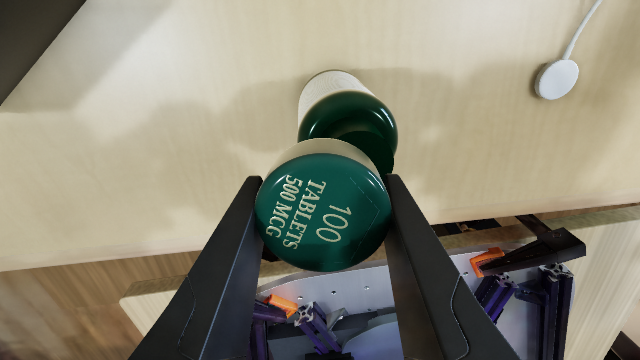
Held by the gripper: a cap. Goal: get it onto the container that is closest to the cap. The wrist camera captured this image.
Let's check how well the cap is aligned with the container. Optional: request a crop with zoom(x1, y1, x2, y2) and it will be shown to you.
zoom(210, 100, 470, 360)
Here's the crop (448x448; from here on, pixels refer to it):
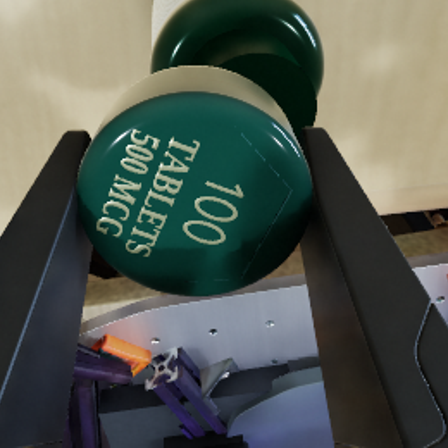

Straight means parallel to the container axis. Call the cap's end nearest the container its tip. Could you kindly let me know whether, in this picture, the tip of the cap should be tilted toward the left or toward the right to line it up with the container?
The tip should be tilted toward the left.

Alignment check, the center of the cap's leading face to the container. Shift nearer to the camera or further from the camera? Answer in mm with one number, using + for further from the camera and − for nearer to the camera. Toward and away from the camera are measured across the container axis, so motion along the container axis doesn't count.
5

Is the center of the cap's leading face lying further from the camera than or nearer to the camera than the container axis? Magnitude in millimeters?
5 mm nearer

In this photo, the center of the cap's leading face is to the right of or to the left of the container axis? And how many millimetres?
15 mm left

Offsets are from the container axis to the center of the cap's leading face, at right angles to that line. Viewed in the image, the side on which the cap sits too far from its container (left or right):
Left

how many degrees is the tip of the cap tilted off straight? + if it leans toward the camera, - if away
-5°
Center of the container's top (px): (253, 114)
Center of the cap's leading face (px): (195, 160)
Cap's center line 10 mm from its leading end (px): (194, 186)
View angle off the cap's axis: 27°
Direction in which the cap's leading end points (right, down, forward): [0.03, -0.41, 0.91]
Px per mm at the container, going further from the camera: 3.7
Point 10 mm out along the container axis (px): (261, 133)
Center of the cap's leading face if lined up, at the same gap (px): (272, 161)
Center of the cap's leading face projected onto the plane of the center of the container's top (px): (188, 112)
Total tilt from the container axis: 6°
